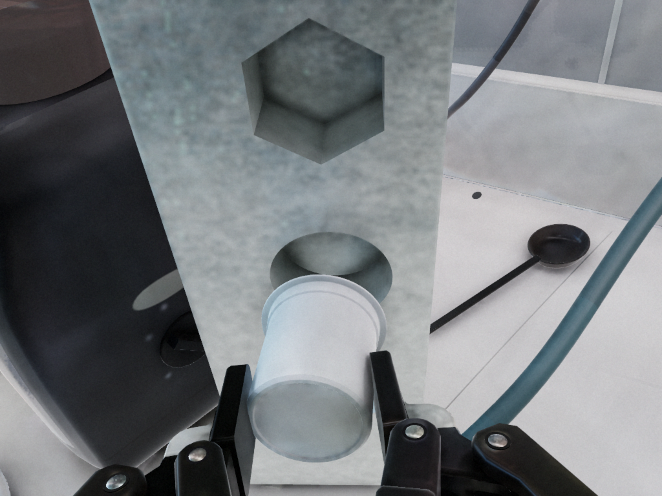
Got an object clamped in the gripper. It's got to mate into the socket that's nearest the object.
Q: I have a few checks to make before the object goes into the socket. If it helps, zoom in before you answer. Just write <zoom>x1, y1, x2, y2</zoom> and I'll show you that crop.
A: <zoom>190, 160, 500, 470</zoom>
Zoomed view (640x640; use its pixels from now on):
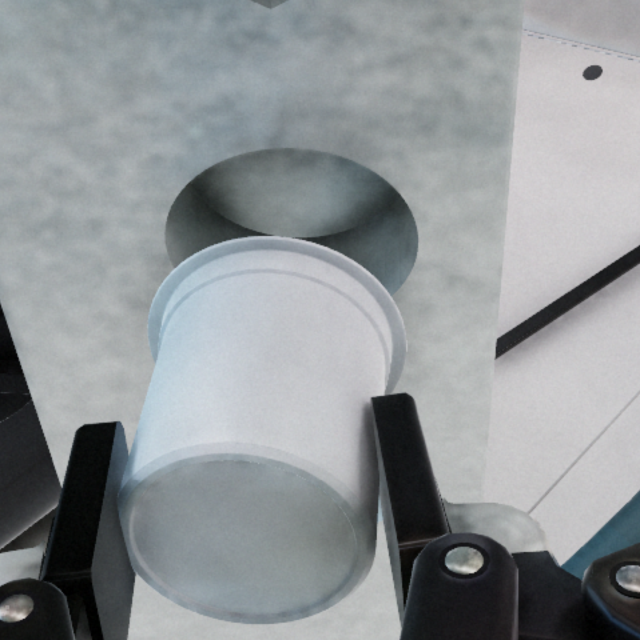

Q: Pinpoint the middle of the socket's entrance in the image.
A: [291, 244]

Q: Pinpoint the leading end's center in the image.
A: [277, 338]

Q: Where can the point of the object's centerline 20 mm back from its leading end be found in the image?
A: [263, 417]

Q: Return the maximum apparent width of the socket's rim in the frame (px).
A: 253

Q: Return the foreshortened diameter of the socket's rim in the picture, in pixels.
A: 179

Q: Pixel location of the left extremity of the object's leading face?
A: [149, 325]

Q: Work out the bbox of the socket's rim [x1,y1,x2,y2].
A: [165, 148, 418, 328]

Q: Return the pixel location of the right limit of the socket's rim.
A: [417, 251]

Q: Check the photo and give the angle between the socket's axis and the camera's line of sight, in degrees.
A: 45

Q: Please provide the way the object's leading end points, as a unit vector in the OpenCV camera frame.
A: [0.10, -0.53, 0.84]

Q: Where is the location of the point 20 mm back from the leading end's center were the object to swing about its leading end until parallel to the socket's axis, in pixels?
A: [271, 431]

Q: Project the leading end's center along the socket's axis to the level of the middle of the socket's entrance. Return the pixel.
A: [281, 268]

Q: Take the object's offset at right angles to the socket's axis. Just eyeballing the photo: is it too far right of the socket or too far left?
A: It's too far left.

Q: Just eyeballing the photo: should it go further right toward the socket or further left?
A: It should go further right.

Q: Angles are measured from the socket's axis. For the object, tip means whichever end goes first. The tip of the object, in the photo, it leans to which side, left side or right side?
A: right

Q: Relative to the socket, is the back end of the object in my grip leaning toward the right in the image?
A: No

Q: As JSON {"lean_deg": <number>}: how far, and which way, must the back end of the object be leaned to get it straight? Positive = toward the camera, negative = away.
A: {"lean_deg": -9}

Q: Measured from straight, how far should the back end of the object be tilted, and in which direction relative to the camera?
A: 9°, away from the camera

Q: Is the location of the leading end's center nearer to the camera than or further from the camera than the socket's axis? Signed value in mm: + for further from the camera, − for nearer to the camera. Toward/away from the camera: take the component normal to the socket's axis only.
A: 6

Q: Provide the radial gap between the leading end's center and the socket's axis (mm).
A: 7
